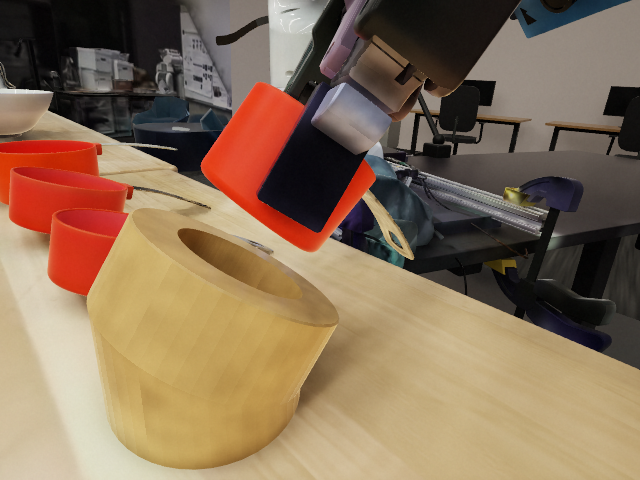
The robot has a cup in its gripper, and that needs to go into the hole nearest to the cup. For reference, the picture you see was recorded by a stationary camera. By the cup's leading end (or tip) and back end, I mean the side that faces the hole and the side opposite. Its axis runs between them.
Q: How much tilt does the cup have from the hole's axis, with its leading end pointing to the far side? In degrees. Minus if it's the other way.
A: -1
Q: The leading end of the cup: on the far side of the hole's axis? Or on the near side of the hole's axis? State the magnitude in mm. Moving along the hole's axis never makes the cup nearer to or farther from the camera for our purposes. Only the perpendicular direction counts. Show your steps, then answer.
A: Leading end at (256, 213), hole at (242, 262)
Gap along the axis ≈ 20.2 mm
Pushed straight in, it lands at (230, 261)
Its miss has a component of 5.3 px to the near side
Scale that way ≈ 0.61 px/mm
Offset = 5.3 / 0.61 = 8.7 mm
So: 8.7 mm to the near side
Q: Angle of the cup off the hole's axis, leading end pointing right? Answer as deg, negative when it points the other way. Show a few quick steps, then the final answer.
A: Leading end at (256, 213)
10 mm back along its center line: (273, 190)
If it were straight, that would be at (270, 188)
The difference has a component of 4.3 px right
At about 2.84 px/mm, that's 4.3 / 2.84 = 1.5 mm
Its back end leans asin(1.5 / 10) = 9° that way, so its leading end points left
So: -9
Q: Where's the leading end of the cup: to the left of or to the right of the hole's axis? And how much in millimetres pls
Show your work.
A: Leading end at (256, 213), hole at (242, 262)
Gap along the axis ≈ 20.2 mm
Pushed straight in, it lands at (230, 261)
Its miss has a component of 11.0 px left
Scale that way ≈ 2.71 px/mm
Offset = 11.0 / 2.71 = 4.1 mm
So: 4.1 mm left
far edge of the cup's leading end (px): (259, 209)
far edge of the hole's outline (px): (248, 250)
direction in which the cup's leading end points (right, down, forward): [-0.61, 0.79, 0.03]
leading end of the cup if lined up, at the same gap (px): (267, 216)
